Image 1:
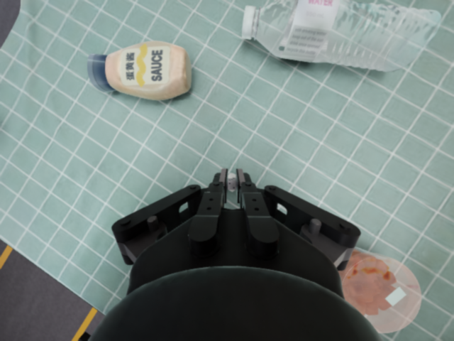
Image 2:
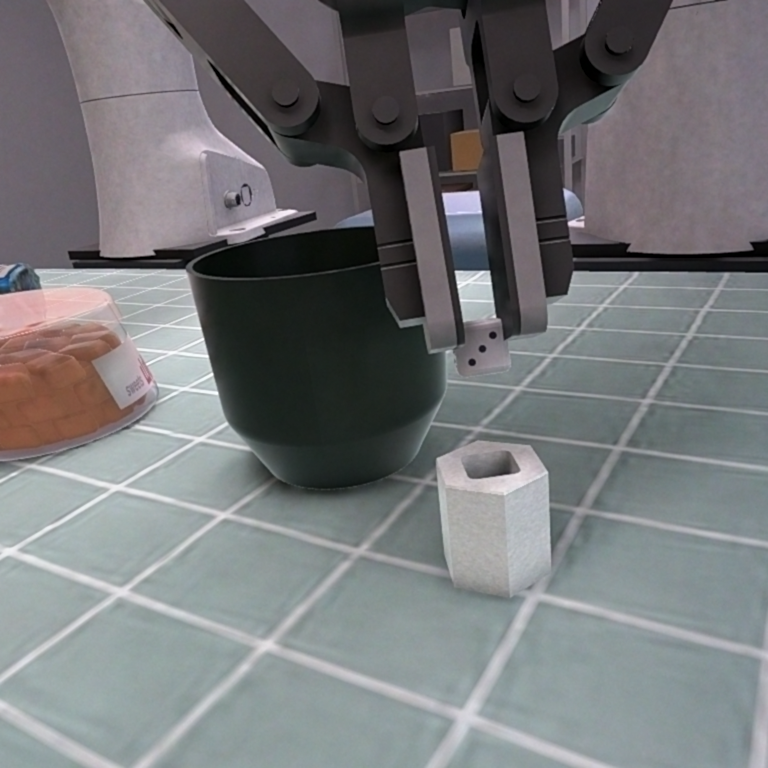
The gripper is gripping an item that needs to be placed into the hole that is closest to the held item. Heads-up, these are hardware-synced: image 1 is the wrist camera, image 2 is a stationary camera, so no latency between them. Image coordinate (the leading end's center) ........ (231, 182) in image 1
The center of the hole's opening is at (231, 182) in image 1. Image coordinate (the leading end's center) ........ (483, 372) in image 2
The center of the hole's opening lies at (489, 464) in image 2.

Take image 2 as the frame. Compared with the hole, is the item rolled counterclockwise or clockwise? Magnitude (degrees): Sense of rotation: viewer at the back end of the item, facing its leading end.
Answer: Clockwise, 5 deg

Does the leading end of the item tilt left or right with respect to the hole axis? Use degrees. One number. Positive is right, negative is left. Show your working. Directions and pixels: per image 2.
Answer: Leading end at (483, 372)
10 mm back along its center line: (477, 327)
If it were straight, that would be at (480, 328)
The difference has a component of 3.1 px left
At about 4.73 px/mm, that's 3.1 / 4.73 = 0.7 mm
Its back end leans asin(0.7 / 10) = 4° that way, so its leading end points right
Answer: 4

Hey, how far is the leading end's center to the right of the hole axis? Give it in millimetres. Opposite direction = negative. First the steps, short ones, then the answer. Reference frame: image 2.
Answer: Leading end at (483, 372), hole at (489, 464)
Gap along the axis ≈ 23.2 mm
Pushed straight in, it lands at (489, 467)
Its miss has a component of 0.9 px left
Scale that way ≈ 4.41 px/mm
Offset = 0.9 / 4.41 = 0.2 mm
Answer: -0.2

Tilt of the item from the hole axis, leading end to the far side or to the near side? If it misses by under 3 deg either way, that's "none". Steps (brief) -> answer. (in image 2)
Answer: Leading end at (483, 372)
10 mm back along its center line: (477, 327)
If it were straight, that would be at (480, 328)
The difference has a component of 3.2 px to the far side
At about 1.38 px/mm, that's 3.2 / 1.38 = 2.3 mm
Its back end leans asin(2.3 / 10) = 13° that way, so its leading end points to the near side
Answer: Near side

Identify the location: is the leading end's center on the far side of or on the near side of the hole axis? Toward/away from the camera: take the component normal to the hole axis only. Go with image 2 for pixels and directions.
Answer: Near side

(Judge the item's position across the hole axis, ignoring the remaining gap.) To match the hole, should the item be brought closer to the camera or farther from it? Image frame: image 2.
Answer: Farther
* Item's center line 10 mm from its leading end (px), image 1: (231, 185)
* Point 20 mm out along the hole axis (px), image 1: (231, 183)
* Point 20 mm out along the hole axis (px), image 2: (484, 383)
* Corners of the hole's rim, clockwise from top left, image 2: (459, 456), (509, 449), (522, 472), (469, 480)
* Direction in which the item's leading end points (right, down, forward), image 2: [0.15, 0.98, 0.12]
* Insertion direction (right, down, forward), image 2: [0.11, 0.93, 0.35]
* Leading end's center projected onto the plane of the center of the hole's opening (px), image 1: (232, 181)
